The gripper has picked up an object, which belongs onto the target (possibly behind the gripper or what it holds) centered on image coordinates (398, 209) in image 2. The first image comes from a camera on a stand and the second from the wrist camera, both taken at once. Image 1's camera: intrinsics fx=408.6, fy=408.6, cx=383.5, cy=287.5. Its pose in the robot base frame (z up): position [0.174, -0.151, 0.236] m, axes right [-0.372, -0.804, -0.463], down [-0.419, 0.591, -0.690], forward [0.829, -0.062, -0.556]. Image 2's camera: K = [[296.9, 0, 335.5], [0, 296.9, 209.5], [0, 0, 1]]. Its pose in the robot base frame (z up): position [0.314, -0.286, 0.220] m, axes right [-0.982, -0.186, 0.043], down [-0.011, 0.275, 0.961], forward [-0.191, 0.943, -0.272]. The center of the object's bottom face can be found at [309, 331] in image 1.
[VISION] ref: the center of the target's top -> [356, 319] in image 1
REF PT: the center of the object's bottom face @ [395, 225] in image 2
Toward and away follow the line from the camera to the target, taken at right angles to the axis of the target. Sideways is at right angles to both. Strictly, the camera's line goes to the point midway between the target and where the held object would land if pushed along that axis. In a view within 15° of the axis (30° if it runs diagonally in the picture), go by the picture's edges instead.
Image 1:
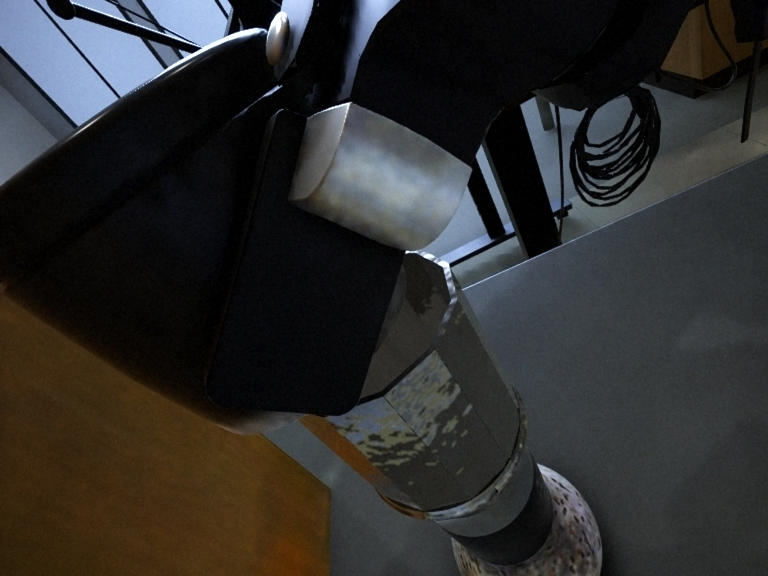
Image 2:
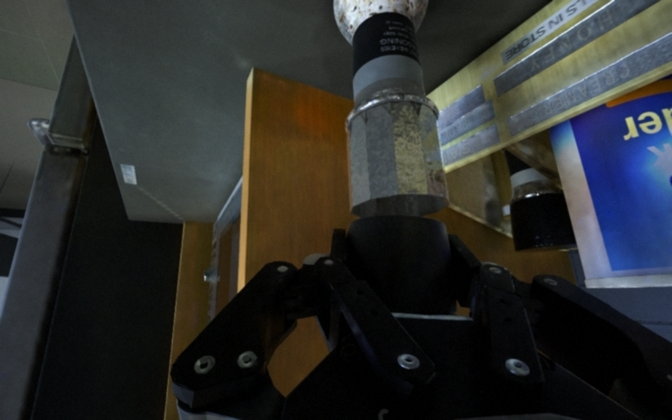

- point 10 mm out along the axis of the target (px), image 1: [334, 290]
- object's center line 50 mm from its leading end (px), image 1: [121, 134]
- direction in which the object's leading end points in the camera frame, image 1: [0.53, 0.70, 0.49]
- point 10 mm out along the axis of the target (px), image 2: [400, 228]
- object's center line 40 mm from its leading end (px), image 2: [395, 302]
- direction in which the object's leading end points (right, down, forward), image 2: [0.05, -0.97, 0.25]
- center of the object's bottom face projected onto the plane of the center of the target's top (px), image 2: [394, 214]
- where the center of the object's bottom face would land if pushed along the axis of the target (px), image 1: [324, 348]
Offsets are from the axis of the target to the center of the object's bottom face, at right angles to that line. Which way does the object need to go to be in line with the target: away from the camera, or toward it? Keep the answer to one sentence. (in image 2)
It needs to go toward the camera.
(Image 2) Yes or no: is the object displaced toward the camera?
No
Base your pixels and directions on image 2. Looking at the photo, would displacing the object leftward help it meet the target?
No
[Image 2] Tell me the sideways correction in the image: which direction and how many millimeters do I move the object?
Right, 2.4 mm
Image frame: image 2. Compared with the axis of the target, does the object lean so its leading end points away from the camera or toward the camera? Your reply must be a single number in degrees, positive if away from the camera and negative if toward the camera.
0
